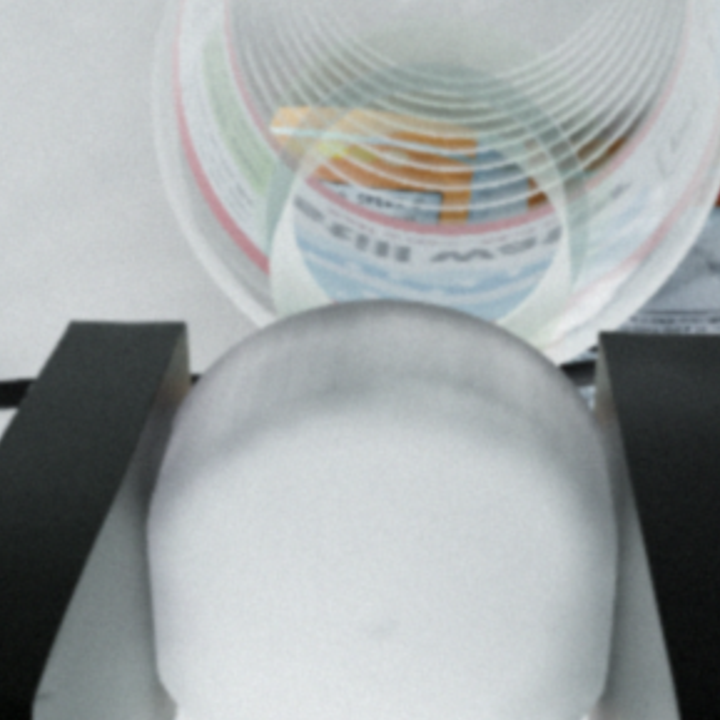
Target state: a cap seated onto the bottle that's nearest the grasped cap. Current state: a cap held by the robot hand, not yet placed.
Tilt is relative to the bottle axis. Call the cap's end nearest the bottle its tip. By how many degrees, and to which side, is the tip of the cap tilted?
2° to the left

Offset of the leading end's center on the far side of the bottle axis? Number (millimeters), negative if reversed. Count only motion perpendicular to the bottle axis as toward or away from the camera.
0.4

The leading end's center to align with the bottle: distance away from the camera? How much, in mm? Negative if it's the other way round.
-0.4

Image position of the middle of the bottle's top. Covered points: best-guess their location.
(424, 228)

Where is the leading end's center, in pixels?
(383, 508)

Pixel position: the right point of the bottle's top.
(588, 247)

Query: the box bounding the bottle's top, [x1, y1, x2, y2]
[263, 66, 590, 373]

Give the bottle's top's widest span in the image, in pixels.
327 px

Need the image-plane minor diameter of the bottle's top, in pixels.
302 px

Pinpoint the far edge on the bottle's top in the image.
(405, 373)

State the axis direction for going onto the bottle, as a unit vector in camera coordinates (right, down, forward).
[0.14, -0.48, 0.87]

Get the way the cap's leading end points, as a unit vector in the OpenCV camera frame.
[0.10, -0.49, 0.87]

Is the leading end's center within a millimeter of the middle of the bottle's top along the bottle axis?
No

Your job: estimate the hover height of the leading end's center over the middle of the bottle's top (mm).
45.4 mm

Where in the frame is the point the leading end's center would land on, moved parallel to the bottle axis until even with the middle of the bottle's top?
(420, 231)

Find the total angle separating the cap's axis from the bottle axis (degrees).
2°
